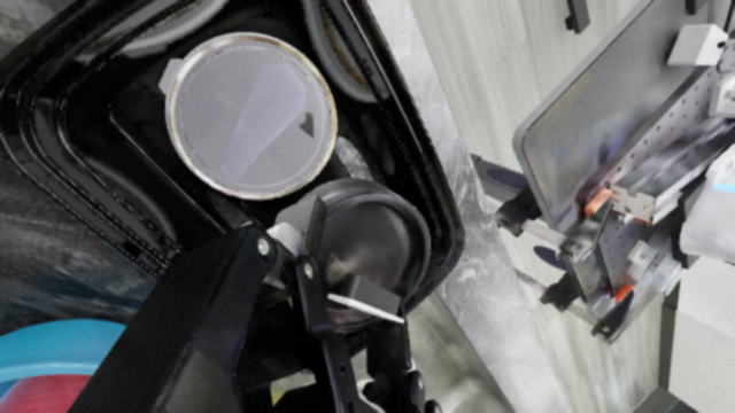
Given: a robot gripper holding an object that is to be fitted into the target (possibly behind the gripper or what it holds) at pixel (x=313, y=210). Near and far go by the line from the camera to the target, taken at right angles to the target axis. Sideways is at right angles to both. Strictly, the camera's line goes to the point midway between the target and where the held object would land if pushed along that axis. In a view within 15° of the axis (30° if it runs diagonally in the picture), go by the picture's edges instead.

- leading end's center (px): [346, 244]
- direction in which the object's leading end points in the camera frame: [-0.41, -0.35, 0.84]
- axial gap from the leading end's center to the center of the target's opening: 7.0 mm
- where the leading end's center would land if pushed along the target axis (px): [341, 238]

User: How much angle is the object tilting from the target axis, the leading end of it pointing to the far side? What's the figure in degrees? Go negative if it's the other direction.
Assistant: 1

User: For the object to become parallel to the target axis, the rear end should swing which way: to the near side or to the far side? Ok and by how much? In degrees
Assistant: 1° to the far side

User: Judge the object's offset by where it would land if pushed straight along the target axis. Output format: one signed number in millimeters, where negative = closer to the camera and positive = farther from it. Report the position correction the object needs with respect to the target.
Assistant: -25.0

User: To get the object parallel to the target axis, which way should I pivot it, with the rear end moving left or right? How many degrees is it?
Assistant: 0°
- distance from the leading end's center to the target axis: 25.2 mm
